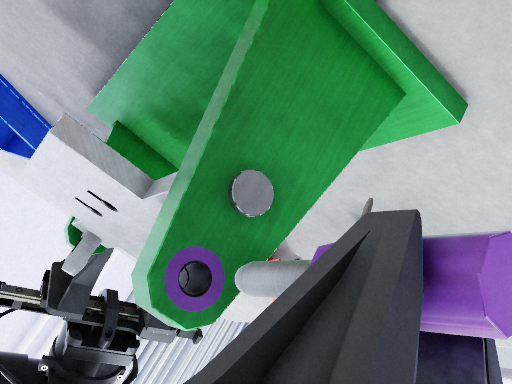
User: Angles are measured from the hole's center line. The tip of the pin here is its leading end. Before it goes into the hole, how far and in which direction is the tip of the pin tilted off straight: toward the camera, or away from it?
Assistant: 8° toward the camera

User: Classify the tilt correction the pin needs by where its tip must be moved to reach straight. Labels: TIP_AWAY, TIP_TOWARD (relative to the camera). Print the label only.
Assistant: TIP_AWAY
